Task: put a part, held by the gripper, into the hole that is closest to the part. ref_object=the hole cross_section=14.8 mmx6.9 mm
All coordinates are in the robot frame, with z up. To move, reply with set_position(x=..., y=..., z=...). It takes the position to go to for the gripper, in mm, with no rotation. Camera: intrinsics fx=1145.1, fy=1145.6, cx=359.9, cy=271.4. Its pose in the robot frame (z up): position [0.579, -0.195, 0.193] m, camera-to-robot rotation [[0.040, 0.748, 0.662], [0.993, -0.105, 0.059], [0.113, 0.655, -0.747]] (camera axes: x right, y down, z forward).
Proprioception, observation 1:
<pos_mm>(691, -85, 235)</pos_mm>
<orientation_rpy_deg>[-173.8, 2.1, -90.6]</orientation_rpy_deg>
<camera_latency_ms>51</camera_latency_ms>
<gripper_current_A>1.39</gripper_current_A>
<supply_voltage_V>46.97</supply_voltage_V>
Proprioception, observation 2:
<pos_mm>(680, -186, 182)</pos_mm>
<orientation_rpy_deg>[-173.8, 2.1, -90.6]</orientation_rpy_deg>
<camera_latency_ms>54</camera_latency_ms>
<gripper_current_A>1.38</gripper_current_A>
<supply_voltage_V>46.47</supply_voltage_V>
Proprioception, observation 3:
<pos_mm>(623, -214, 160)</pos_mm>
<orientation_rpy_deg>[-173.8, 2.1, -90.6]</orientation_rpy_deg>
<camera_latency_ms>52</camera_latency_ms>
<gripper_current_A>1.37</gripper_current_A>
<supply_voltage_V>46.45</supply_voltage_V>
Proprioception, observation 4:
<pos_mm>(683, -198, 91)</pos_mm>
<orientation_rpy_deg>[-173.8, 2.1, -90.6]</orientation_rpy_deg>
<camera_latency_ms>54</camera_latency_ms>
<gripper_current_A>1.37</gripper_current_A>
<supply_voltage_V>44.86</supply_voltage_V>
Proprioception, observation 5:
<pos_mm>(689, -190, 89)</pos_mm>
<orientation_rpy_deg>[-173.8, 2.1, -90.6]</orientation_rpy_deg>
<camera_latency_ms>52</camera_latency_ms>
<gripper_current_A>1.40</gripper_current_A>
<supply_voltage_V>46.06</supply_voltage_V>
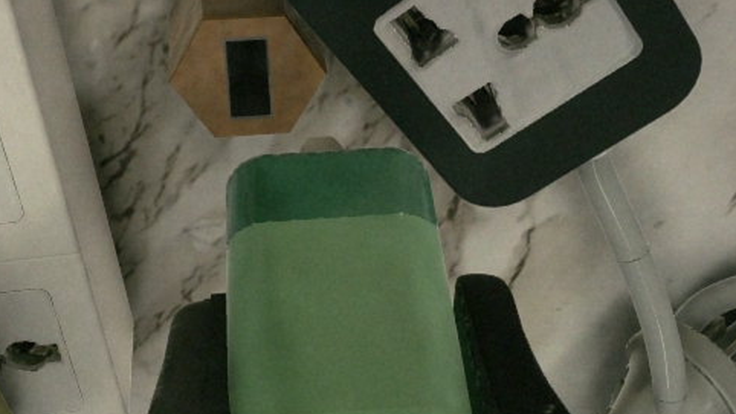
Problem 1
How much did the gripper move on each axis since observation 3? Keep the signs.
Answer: (66, 24, -71)
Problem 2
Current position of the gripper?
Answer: (689, -190, 89)
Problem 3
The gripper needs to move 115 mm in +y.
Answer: set_position(x=689, y=-75, z=89)
